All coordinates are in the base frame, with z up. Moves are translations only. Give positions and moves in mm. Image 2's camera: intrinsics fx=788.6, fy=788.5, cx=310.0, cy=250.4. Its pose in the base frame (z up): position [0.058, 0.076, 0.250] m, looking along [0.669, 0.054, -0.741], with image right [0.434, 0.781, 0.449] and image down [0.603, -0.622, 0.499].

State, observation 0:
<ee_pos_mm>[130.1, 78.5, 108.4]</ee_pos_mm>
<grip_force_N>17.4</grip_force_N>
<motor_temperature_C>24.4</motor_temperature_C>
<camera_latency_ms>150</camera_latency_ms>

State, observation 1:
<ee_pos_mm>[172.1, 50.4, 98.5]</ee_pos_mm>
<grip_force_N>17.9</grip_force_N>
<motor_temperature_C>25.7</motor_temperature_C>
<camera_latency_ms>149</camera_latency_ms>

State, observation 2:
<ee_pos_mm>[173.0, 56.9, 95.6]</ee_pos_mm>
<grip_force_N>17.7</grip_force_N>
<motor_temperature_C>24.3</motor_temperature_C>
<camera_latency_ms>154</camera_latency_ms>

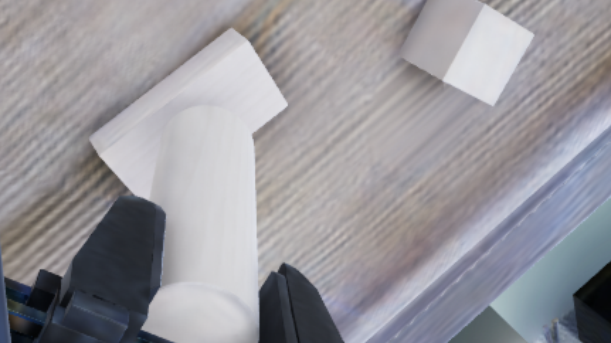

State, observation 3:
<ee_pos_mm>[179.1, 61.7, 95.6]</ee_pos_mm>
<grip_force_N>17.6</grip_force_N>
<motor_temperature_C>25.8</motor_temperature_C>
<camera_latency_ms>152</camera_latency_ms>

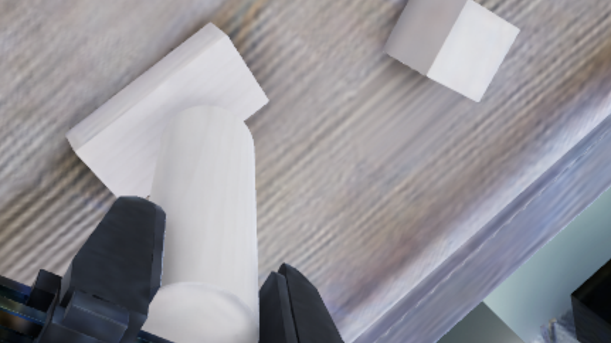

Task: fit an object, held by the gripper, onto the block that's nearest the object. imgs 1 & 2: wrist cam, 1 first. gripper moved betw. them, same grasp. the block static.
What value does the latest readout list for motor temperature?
25.8 C
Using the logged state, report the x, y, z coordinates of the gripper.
[179.1, 61.7, 95.6]
